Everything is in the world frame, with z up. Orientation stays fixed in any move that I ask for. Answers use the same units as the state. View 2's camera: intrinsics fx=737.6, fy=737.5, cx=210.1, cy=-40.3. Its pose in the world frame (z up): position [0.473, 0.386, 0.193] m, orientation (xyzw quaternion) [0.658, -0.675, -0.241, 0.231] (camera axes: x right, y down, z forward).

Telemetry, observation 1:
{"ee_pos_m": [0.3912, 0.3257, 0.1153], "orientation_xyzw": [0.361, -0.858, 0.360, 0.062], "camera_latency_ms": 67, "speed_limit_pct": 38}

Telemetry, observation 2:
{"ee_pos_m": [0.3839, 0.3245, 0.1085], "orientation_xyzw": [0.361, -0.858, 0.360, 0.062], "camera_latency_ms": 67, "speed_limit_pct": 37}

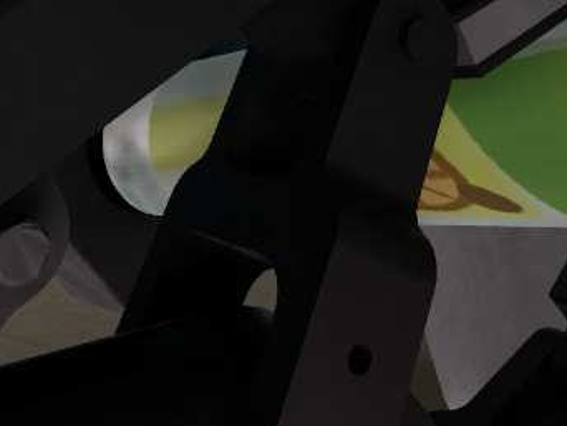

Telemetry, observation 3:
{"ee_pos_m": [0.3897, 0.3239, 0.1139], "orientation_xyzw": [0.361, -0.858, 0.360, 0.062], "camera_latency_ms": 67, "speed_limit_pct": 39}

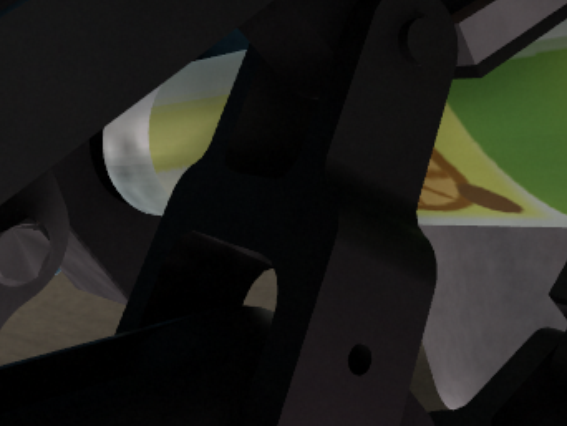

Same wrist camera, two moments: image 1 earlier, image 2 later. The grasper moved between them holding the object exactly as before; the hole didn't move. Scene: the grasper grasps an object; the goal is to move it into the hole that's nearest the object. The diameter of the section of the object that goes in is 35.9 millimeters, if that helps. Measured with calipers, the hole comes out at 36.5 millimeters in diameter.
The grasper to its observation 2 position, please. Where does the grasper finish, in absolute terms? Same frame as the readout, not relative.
[0.3839, 0.3245, 0.1085]

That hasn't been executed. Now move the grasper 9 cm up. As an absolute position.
[0.3897, 0.3239, 0.2039]
